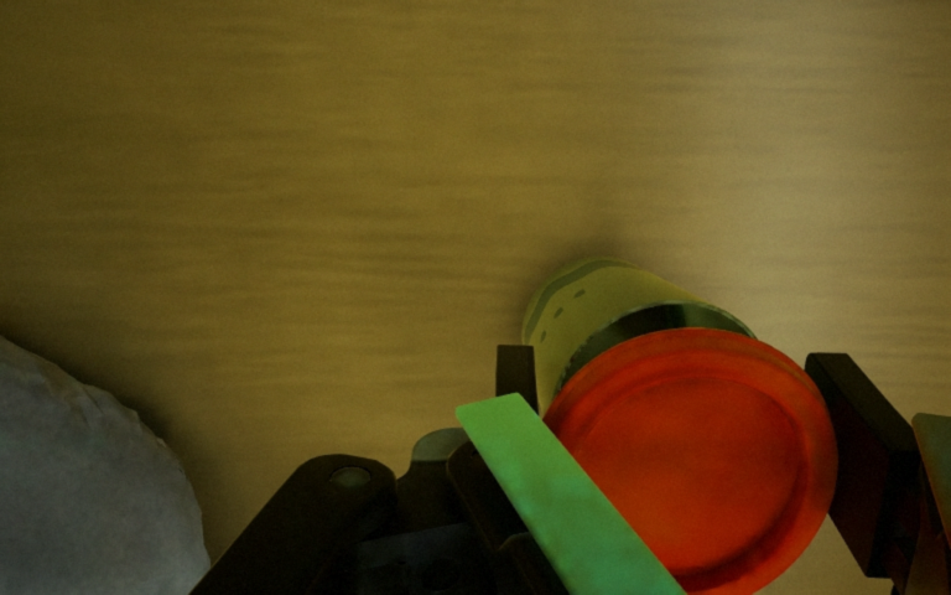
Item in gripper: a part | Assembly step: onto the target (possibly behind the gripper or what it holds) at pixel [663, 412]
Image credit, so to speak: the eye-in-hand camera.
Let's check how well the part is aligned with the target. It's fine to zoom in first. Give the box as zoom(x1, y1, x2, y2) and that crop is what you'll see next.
zoom(420, 95, 920, 595)
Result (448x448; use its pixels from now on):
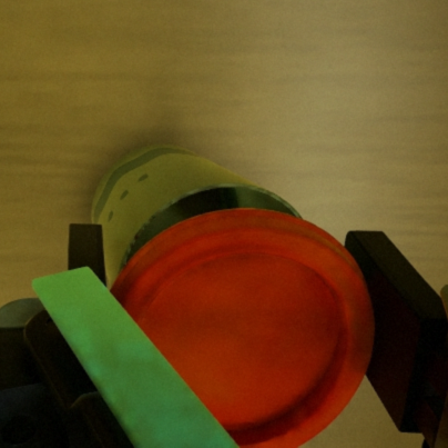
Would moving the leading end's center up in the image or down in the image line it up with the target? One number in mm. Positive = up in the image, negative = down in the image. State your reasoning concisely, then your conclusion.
Leading end at (233, 333), target at (218, 284)
Gap along the axis ≈ 21.5 mm
Pushed straight on, it lands at (204, 289)
Its miss has a component of 5.5 px down in the image
Scale that way ≈ 4.27 px/mm
Offset = 5.5 / 4.27 = 1.3 mm
Answer: +1.3
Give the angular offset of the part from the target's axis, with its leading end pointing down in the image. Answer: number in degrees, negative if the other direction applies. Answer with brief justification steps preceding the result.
Leading end at (233, 333)
10 mm back along its center line: (244, 361)
If it were straight, that would be at (249, 358)
The difference has a component of 3.2 px down in the image
At about 5.03 px/mm, that's 3.2 / 5.03 = 0.6 mm
Its tail end leans asin(0.6 / 10) = 3° that way, so its leading end points up in the image
Answer: -3
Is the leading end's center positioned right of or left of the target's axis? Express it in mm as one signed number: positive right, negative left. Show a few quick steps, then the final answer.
Leading end at (233, 333), target at (218, 284)
Gap along the axis ≈ 21.5 mm
Pushed straight on, it lands at (204, 289)
Its miss has a component of 13.9 px left
Scale that way ≈ 4.5 px/mm
Offset = 13.9 / 4.5 = 3.1 mm
Answer: -3.1
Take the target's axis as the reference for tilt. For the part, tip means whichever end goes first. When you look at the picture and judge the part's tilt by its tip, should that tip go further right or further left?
The tip should go further left.
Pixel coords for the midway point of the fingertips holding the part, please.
(218, 264)
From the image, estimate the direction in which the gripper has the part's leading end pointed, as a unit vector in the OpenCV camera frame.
[0.00, -0.32, 0.95]
